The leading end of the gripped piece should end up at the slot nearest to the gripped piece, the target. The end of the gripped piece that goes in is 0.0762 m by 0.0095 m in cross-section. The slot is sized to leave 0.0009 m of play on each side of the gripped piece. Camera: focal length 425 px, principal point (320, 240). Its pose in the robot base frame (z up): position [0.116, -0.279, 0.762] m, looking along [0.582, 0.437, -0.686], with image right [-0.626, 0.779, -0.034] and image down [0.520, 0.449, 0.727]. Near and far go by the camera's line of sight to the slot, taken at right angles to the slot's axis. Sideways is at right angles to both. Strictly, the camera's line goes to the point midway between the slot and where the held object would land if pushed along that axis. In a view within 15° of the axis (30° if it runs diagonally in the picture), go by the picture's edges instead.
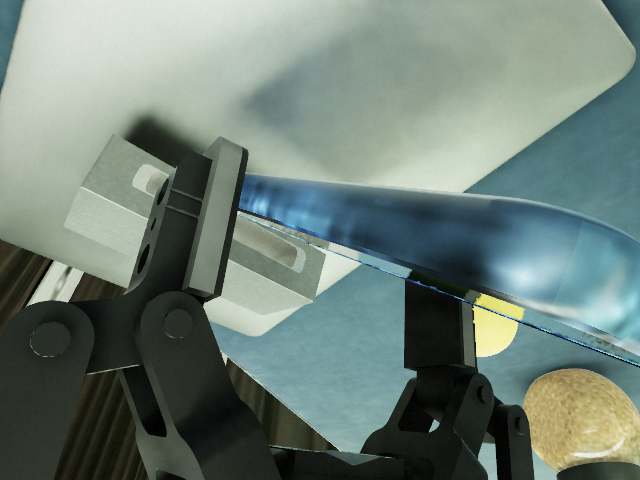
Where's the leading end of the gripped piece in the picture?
(252, 210)
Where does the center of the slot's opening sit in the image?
(228, 222)
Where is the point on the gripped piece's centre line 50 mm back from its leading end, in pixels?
(303, 225)
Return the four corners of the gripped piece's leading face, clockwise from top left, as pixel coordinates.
(184, 170), (315, 226), (308, 243), (176, 190)
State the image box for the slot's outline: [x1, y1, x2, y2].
[143, 169, 298, 268]
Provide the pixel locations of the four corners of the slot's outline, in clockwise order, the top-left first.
(154, 169), (298, 248), (292, 268), (143, 189)
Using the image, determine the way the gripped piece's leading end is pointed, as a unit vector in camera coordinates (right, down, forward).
[-0.49, -0.17, 0.86]
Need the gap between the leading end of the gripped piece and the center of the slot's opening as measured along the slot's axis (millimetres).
16 mm
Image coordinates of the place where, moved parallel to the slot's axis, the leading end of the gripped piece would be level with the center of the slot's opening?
(237, 220)
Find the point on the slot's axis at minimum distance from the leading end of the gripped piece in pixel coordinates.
(243, 211)
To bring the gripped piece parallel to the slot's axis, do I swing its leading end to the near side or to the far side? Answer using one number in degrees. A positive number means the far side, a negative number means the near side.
-20
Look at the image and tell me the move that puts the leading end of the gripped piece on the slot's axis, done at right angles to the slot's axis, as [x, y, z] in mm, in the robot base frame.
[0.9, -3.4, 2.7]
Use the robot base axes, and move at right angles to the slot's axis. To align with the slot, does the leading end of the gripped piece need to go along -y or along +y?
-y
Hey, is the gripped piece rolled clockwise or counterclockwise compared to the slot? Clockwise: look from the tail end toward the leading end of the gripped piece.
counterclockwise
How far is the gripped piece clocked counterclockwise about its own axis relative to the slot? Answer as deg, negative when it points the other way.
8
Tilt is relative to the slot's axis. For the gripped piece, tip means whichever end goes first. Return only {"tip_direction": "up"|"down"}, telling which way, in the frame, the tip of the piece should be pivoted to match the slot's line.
{"tip_direction": "down"}
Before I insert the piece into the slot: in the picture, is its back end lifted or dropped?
Dropped
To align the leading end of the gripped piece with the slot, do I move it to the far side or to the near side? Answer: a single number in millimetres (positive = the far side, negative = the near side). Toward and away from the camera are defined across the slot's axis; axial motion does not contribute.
-4
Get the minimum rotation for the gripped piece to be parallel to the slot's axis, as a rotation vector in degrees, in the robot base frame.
[2, -25, 4]
